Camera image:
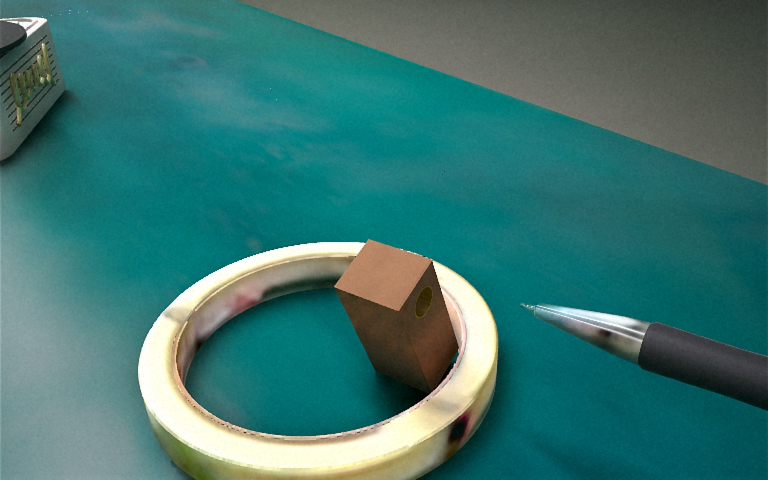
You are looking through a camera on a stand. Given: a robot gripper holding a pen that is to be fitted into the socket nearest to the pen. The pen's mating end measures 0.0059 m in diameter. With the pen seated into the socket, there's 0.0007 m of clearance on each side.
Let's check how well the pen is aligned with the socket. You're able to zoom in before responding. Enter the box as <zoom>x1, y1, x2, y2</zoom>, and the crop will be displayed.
<zoom>380, 160, 670, 450</zoom>
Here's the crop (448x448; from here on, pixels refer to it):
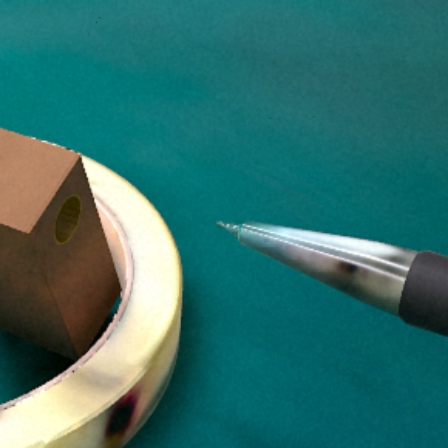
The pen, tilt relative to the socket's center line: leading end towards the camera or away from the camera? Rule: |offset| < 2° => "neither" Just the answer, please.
neither
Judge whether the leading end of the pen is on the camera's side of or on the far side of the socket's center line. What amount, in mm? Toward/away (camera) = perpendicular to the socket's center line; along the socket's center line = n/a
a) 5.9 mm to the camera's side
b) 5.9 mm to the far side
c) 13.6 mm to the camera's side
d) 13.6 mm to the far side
a
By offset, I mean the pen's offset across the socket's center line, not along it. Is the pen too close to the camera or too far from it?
Too close
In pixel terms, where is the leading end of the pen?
[216, 223]
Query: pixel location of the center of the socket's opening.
[67, 219]
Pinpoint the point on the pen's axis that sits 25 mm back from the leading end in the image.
[401, 282]
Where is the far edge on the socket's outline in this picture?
[77, 222]
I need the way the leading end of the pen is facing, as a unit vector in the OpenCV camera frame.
[-0.82, -0.25, 0.51]
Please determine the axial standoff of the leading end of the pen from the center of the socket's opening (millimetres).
24.3 mm
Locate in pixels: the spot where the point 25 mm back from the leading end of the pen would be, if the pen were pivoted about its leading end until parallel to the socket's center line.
[400, 284]
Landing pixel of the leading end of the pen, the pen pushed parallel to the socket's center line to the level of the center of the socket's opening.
[65, 172]
